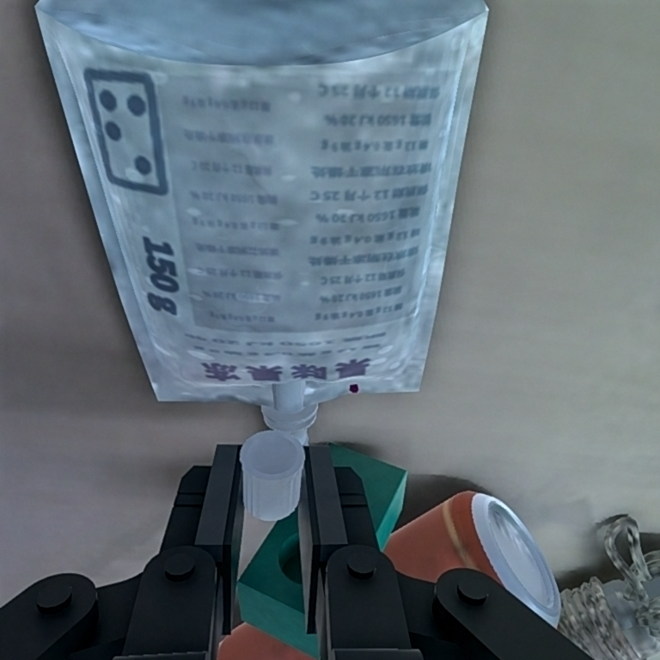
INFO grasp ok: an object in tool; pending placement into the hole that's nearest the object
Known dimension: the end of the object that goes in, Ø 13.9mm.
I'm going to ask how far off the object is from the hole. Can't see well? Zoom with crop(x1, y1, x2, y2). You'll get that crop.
crop(180, 390, 420, 630)
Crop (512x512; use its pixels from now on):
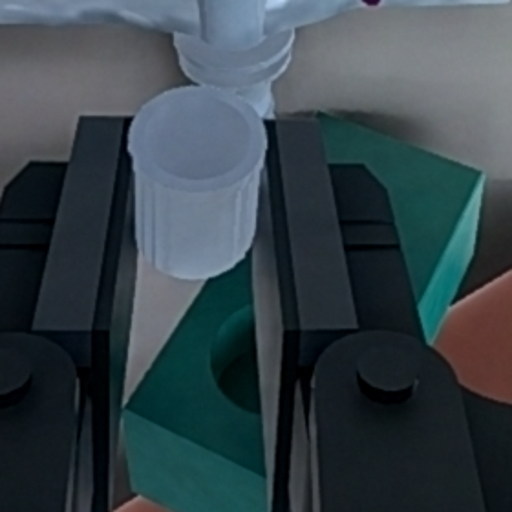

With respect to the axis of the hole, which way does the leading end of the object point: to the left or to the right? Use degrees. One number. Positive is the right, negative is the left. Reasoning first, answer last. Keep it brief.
Leading end at (194, 234)
10 mm back along its center line: (196, 178)
If it were straight, that would be at (190, 176)
The difference has a component of 5.9 px to the right
At about 9.0 px/mm, that's 5.9 / 9.0 = 0.7 mm
Its back end leans asin(0.7 / 10) = 4° that way, so its leading end points to the left
=> -4

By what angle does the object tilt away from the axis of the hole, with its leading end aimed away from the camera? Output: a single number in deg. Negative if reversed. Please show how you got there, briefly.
If it were straight, the object would be seen about 38° from end-on
It's seen about 36° from end-on
Its back end leans 38 - 36 = 2° nearer to the camera, so its leading end points further from the camera
=> 2

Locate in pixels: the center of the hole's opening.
(273, 355)

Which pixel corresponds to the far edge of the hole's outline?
(270, 299)

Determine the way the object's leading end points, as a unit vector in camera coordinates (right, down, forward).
[-0.08, 0.80, 0.59]

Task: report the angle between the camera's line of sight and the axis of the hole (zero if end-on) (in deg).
33

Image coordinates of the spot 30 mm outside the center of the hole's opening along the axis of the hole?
(272, 201)

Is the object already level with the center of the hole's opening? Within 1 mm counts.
No

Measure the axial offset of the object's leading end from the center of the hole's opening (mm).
24.4

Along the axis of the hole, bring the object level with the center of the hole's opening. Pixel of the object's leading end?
(202, 356)

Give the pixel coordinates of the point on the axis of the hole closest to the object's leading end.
(272, 233)

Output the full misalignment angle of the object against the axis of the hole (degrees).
4
